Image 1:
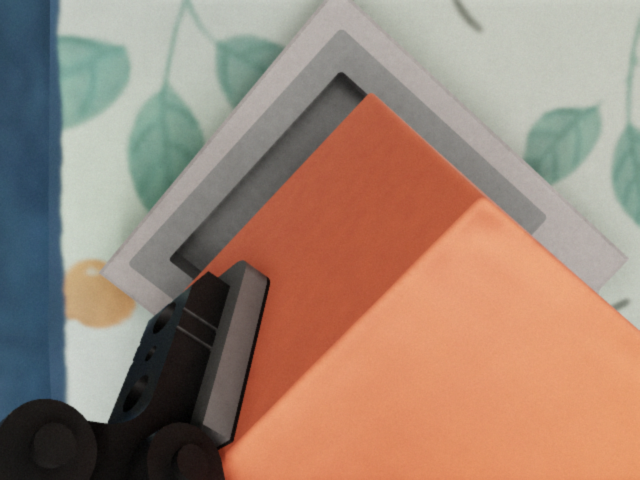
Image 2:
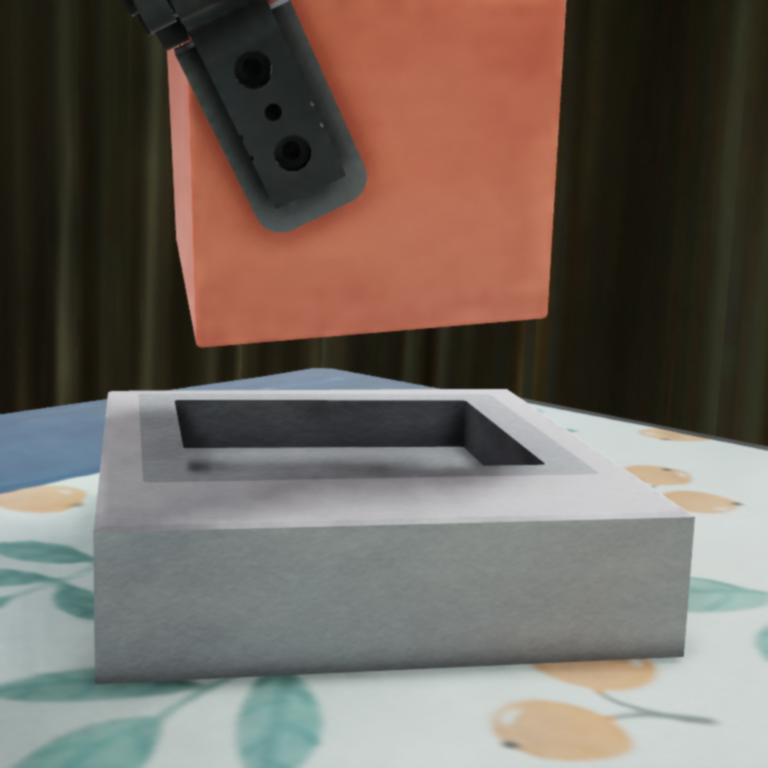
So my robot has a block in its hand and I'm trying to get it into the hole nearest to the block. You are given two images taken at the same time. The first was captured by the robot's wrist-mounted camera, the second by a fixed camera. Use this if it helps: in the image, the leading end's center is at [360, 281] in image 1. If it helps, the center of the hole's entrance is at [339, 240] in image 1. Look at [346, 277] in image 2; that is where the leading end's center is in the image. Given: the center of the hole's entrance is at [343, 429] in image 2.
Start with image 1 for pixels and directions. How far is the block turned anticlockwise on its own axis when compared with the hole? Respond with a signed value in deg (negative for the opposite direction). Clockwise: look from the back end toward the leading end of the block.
+0.6

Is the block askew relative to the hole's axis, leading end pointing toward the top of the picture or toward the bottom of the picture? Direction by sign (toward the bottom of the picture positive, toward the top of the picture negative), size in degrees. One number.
-12.6

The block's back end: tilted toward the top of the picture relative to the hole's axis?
no

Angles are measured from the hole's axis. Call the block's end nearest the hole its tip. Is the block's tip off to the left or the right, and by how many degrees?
The left, 6.9°

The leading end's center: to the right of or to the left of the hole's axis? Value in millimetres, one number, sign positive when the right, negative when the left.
+2.2

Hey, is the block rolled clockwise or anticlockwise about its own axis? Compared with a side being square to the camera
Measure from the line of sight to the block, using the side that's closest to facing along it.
anticlockwise

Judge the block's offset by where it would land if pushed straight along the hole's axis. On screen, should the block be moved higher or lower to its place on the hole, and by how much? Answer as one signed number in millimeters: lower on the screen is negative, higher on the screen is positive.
+2.9 mm
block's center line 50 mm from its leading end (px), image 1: [422, 408]
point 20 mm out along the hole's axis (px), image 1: [346, 255]
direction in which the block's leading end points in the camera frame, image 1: [-0.17, -0.41, 0.90]
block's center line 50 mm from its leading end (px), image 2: [341, 49]
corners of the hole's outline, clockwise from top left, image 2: [174, 400], [463, 398], [546, 464], [184, 470]
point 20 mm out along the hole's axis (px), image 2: [345, 344]
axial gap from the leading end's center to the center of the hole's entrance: 35.7 mm
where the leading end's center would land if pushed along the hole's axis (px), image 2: [342, 432]
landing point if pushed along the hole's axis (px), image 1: [347, 249]
